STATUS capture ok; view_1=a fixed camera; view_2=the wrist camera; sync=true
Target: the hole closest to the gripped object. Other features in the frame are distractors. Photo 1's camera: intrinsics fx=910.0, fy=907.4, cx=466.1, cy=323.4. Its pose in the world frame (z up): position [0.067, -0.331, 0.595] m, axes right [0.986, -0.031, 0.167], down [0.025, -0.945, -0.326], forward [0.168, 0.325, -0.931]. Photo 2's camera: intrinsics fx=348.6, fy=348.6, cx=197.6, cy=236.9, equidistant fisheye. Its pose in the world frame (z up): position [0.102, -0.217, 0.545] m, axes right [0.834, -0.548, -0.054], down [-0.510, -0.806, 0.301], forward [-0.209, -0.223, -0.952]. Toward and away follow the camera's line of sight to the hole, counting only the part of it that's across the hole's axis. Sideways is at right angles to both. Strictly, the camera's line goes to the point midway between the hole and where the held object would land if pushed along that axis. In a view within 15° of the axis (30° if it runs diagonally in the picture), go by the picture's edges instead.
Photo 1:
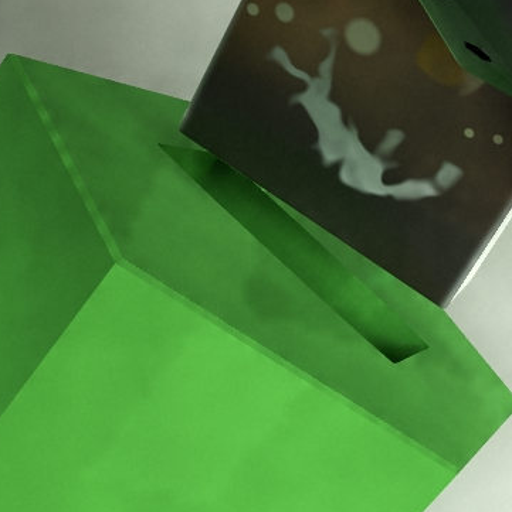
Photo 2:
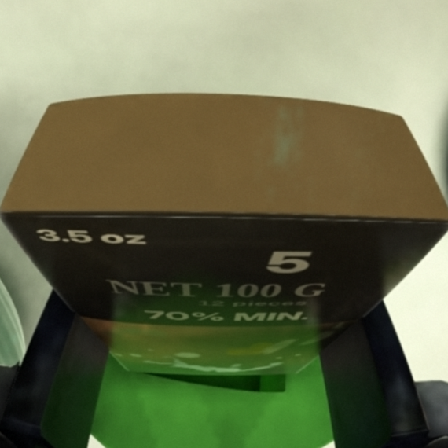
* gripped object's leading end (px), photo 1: x=330, y=212
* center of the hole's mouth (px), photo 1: x=300, y=250
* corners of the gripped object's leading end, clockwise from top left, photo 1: x=174, y=130, x=232, y=125, x=468, y=284, x=443, y=312
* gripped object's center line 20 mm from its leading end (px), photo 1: x=393, y=104
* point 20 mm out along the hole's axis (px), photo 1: x=376, y=155
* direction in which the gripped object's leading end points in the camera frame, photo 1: [-0.53, 0.79, 0.31]
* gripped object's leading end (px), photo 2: x=213, y=341
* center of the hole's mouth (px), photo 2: x=209, y=350
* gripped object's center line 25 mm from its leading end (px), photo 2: x=217, y=311
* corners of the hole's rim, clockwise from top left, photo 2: x=137, y=304, x=287, y=330, x=284, y=395, x=120, y=368
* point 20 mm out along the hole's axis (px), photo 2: x=220, y=325
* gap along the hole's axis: 8 mm
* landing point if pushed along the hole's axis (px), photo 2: x=209, y=351
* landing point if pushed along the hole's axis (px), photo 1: x=300, y=250

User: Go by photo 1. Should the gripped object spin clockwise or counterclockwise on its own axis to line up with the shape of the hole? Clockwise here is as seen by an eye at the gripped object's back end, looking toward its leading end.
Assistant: clockwise

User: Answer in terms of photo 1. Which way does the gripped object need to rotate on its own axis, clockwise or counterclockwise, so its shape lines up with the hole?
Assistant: clockwise

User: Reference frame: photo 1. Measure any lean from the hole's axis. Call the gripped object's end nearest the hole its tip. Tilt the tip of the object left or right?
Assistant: Left

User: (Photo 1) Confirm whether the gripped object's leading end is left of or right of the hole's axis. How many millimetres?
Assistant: 0 mm

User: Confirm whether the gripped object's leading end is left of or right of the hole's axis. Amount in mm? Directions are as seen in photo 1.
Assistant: 0 mm

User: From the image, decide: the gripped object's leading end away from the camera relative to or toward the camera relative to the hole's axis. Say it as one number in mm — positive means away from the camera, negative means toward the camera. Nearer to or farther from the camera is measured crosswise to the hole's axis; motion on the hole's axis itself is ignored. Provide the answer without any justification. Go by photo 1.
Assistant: 0

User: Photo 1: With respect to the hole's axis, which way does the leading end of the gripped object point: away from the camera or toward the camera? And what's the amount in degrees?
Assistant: 3.8° away

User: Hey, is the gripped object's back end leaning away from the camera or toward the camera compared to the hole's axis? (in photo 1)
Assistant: toward
